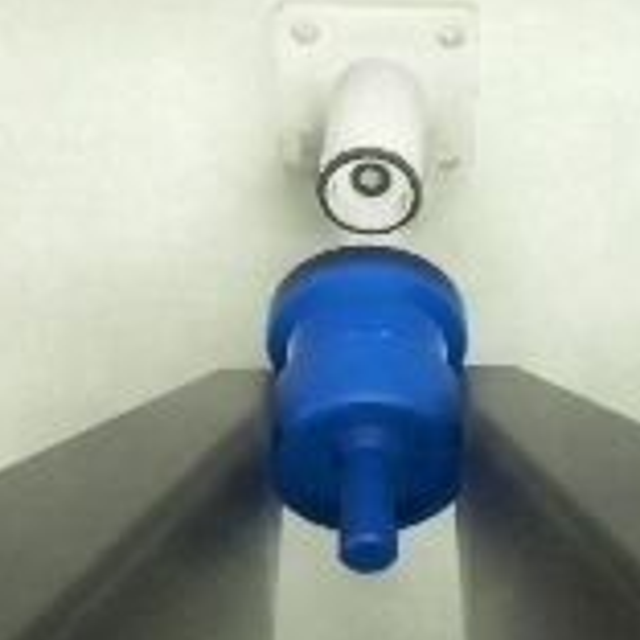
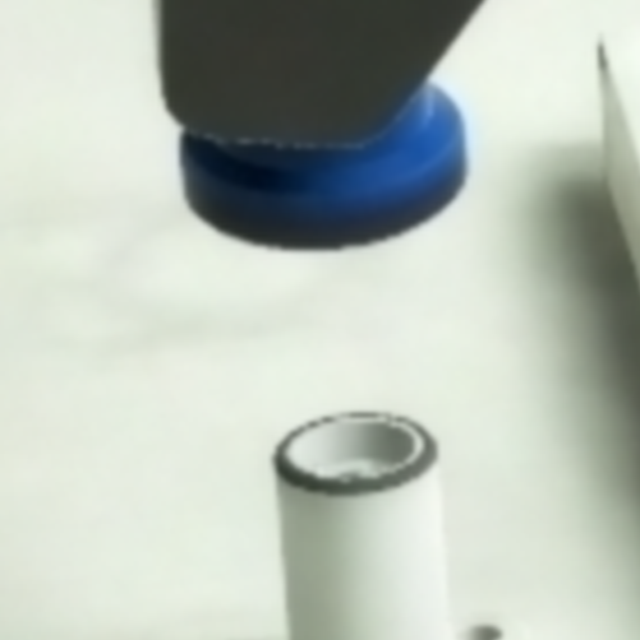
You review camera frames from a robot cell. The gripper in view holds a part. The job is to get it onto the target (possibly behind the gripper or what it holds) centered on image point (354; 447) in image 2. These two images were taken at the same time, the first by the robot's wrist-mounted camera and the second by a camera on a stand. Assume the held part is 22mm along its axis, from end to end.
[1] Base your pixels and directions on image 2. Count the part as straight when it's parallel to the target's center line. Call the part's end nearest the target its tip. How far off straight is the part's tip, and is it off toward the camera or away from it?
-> 3°, away from the camera
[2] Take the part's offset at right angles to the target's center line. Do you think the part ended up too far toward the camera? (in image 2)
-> Yes
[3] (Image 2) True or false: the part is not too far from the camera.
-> True
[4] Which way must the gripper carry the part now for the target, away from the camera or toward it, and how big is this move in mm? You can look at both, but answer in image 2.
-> Away from the camera, 1 mm.
